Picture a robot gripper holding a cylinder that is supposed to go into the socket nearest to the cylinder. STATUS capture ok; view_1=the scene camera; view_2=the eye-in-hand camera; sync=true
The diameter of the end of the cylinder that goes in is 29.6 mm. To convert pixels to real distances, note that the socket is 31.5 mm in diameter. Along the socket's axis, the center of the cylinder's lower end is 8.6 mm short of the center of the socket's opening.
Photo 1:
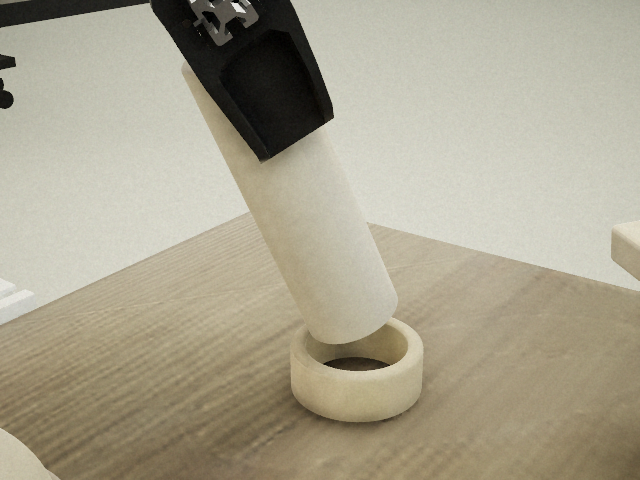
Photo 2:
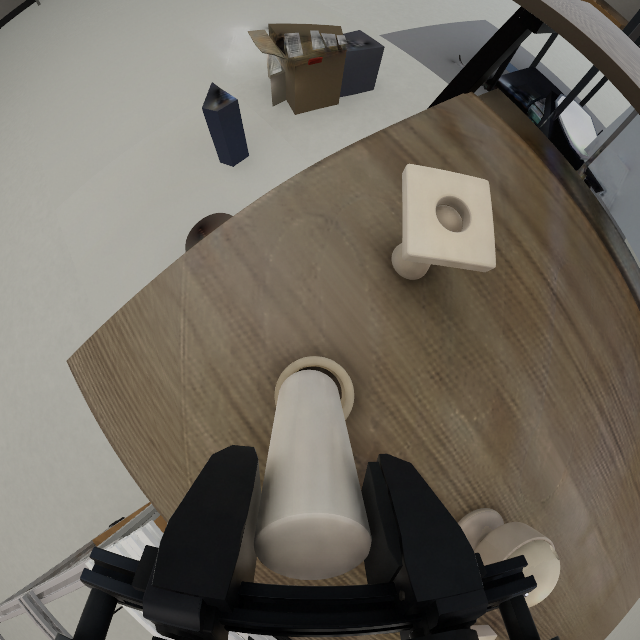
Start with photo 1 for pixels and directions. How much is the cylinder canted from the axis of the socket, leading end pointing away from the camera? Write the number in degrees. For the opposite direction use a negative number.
7
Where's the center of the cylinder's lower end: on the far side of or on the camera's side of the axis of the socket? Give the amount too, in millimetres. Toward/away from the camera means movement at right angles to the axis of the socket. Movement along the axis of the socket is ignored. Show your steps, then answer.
Leading end at (352, 312), socket at (356, 341)
Gap along the axis ≈ 8.6 mm
Pushed straight in, it lands at (352, 336)
Its miss has a component of 4.8 px away from the camera
Scale that way ≈ 1.62 px/mm
Offset = 4.8 / 1.62 = 3.0 mm
=> Far side, 3.0 mm
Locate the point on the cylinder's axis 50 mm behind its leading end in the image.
(292, 177)
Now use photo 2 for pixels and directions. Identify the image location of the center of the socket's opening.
(314, 396)
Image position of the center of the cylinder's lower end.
(308, 397)
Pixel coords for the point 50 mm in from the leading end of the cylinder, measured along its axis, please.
(313, 458)
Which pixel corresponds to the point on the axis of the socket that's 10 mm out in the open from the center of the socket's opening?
(315, 397)
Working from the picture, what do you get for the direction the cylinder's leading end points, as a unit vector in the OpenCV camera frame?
[-0.06, -0.20, 0.98]
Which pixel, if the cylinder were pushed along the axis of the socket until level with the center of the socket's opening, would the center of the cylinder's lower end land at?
(308, 396)
